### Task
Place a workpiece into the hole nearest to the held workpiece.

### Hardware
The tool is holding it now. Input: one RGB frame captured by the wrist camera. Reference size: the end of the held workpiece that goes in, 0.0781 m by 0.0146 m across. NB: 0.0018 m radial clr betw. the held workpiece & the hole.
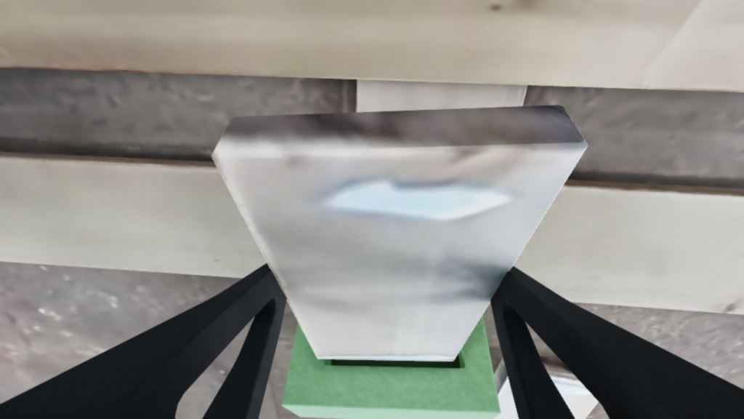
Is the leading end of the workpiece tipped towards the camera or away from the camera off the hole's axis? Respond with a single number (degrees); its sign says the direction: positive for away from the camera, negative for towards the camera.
+1
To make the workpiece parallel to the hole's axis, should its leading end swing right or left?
Right
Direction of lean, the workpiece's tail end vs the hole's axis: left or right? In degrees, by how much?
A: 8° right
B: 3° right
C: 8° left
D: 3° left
B
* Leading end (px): (384,347)
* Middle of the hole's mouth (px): (393,350)
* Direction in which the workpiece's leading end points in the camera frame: [0.03, 0.64, 0.77]
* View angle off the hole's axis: 17°
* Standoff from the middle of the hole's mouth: 5 mm
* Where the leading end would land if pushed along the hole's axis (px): (384,350)
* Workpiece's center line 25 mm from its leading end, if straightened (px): (381,332)
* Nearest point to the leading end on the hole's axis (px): (392,347)
